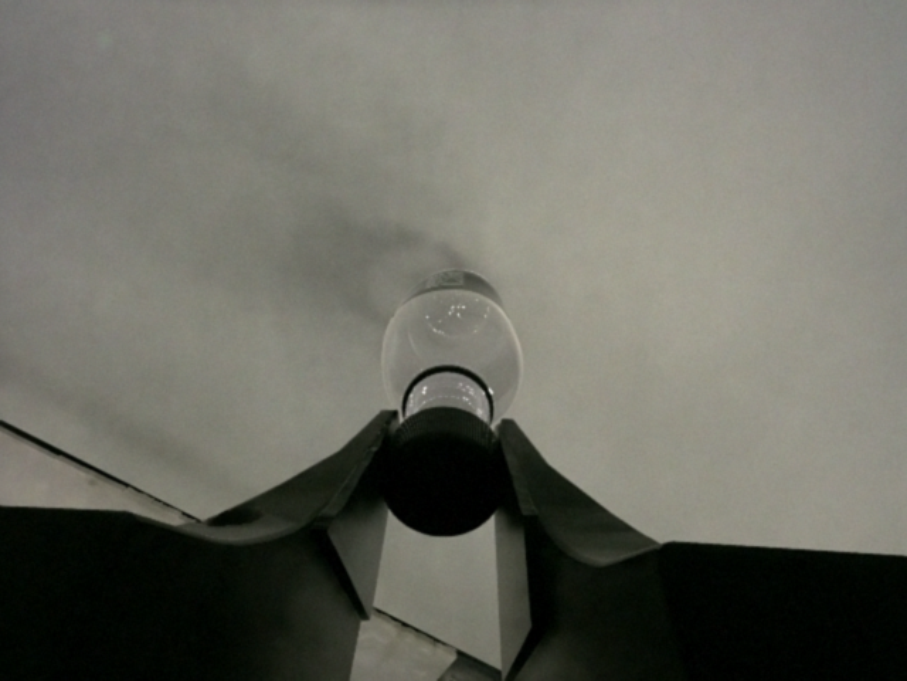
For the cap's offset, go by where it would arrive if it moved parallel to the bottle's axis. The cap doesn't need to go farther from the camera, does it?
Yes, it does.
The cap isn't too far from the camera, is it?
No, it isn't.
